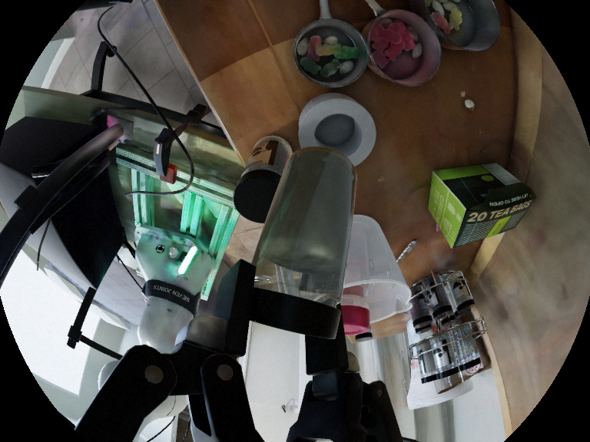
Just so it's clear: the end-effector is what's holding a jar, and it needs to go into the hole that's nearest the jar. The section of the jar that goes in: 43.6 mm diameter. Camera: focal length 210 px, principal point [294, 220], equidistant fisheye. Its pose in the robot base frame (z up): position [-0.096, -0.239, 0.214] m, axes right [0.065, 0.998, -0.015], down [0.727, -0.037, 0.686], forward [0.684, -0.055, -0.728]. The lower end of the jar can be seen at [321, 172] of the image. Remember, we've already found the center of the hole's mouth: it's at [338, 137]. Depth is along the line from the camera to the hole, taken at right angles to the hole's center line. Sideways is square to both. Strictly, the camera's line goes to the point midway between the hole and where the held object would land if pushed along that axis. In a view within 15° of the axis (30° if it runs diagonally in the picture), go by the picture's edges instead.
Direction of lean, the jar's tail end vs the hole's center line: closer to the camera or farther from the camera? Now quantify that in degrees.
12° farther
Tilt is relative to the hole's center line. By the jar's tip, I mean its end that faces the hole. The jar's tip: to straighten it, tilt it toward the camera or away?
Away, by 12°.
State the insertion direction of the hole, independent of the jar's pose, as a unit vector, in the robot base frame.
[0.00, 0.00, -1.00]
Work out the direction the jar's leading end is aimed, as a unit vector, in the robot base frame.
[-0.28, 0.24, -0.93]
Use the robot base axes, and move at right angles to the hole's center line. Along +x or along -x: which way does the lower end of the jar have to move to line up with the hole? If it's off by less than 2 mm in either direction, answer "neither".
+x
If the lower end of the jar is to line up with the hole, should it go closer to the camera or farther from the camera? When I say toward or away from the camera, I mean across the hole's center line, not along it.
Farther
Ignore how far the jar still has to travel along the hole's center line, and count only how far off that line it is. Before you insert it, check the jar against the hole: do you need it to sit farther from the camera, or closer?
Farther
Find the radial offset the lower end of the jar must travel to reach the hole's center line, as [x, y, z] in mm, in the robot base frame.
[2.9, 22.0, 0.0]
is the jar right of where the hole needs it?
no
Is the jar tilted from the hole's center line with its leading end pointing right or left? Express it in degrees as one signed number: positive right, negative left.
+18
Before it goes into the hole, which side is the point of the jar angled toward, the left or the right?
It's angled toward the right.
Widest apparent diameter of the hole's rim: 48 px
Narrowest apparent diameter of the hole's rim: 45 px
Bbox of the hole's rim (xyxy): [314, 113, 362, 158]
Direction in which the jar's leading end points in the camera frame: [0.23, -0.85, 0.48]
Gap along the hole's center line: 68.3 mm
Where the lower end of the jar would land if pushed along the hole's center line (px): [314, 134]
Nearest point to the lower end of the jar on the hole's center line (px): [355, 175]
